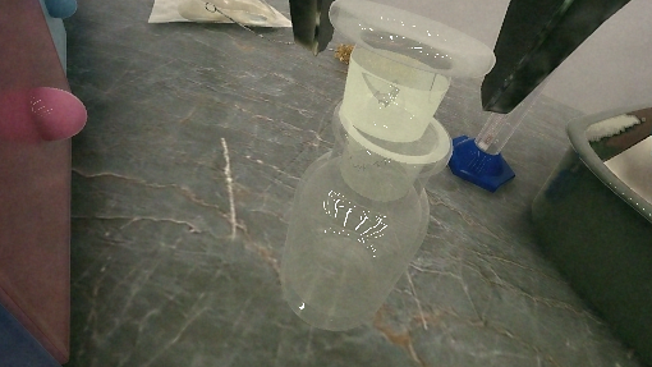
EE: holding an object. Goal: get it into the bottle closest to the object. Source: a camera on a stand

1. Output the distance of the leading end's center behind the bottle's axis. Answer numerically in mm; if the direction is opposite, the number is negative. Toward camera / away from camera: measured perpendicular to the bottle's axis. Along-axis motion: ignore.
-2.8
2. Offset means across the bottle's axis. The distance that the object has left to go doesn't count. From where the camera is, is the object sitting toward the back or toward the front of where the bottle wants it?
front
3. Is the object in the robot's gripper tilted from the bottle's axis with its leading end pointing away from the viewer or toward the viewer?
toward
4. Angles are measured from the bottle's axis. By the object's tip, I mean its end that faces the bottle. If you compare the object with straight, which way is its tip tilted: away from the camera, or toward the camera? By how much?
Toward the camera, 4 degrees
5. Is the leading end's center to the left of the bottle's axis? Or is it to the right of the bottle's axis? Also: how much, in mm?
left, 3.8 mm
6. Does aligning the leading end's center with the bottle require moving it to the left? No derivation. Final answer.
no
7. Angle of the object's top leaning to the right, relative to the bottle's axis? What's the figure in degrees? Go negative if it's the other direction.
-1
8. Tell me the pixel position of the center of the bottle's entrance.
(395, 124)
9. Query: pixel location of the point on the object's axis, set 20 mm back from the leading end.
(409, 42)
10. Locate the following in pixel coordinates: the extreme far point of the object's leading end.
(390, 102)
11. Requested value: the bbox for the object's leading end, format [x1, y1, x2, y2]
[341, 97, 423, 142]
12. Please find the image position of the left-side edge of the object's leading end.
(343, 103)
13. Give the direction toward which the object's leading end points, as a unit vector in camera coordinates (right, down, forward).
[-0.27, 0.81, 0.52]
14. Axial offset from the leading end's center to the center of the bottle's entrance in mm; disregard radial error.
2.1 mm
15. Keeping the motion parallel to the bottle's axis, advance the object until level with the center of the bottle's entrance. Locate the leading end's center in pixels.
(380, 124)
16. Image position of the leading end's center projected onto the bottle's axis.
(398, 118)
